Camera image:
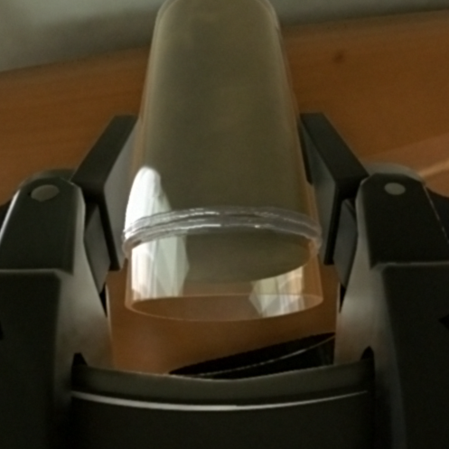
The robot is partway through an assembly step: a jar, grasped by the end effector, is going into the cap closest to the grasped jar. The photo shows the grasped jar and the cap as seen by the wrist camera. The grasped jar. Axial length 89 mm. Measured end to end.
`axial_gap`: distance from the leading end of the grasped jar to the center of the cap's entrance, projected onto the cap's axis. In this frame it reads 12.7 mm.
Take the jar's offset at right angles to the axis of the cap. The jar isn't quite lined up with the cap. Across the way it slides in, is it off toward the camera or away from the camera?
toward
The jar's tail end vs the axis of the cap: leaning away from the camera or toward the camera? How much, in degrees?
Away, 6°
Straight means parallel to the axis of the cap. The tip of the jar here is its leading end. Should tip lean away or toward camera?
away
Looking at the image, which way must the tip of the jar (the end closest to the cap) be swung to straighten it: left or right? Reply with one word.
right
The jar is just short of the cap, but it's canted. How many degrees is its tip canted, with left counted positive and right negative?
+11°
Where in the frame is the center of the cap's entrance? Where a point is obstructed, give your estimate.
(253, 356)
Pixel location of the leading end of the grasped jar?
(224, 310)
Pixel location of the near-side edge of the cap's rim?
(257, 364)
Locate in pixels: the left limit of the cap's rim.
(168, 371)
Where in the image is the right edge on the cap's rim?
(334, 331)
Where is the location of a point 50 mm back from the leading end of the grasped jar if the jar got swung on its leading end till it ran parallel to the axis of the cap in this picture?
(180, 112)
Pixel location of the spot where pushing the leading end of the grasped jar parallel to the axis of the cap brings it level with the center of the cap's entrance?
(239, 368)
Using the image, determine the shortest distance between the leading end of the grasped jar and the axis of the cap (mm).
20.7 mm
